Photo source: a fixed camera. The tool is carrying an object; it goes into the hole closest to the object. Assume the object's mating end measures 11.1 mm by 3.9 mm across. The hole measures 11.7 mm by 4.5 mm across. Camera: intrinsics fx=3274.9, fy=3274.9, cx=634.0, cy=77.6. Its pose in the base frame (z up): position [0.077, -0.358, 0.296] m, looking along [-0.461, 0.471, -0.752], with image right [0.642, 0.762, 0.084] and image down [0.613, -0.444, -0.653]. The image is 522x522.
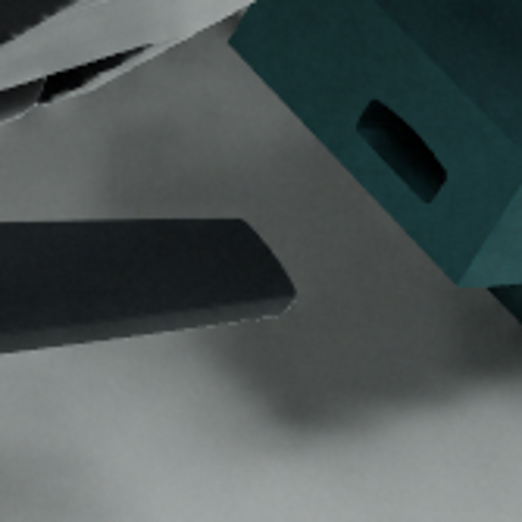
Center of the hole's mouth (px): [402, 148]
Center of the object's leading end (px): [270, 265]
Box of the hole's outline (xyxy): [357, 100, 445, 201]
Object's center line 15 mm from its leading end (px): [149, 273]
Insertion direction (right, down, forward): [0.59, 0.00, 0.81]
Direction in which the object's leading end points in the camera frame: [0.59, 0.00, 0.81]
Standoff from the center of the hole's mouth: 20.0 mm
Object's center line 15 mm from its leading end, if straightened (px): [150, 273]
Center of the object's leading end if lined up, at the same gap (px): [256, 153]
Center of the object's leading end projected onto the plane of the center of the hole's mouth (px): [415, 254]
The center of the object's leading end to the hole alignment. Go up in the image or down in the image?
Up
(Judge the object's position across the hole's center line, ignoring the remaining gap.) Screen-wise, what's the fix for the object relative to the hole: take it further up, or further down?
Take it further up on the screen.
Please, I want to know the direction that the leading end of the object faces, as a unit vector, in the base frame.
[0.01, 0.83, -0.56]
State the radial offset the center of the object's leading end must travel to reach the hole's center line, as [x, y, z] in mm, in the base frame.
[-7.3, 3.8, 5.6]
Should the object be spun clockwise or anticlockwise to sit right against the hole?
anticlockwise
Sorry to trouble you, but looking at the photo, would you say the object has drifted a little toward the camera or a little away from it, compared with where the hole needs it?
toward
